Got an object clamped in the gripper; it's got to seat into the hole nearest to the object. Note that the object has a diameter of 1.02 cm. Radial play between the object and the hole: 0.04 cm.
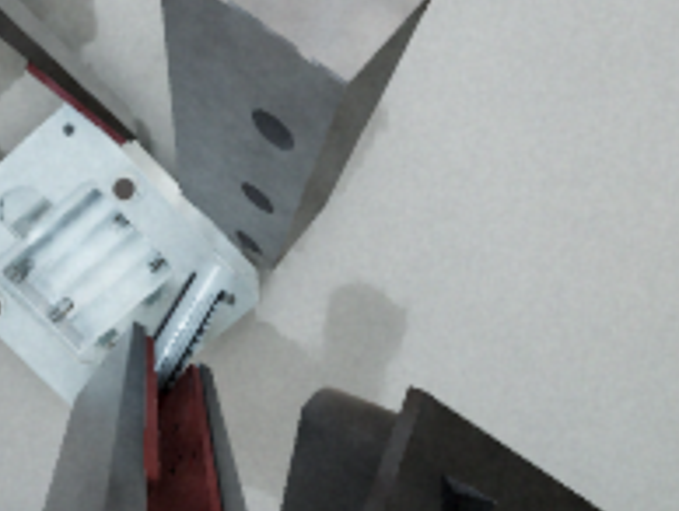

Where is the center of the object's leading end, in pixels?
(220, 263)

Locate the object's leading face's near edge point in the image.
(222, 263)

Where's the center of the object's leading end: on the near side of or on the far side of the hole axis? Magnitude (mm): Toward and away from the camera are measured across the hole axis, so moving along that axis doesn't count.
Can't tell exactly from this view: somewhere between 10.0 mm to the near side and 2.0 mm to the far side. I'd look again from closer, or from another side.

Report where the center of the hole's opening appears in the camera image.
(257, 198)

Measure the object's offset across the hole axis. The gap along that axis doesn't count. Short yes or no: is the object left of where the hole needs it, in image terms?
No

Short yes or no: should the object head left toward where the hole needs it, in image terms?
Yes

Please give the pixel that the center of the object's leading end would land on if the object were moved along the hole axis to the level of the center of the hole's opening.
(272, 204)

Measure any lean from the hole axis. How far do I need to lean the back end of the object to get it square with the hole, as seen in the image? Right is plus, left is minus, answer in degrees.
-10°

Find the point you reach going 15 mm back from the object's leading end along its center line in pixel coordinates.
(186, 321)
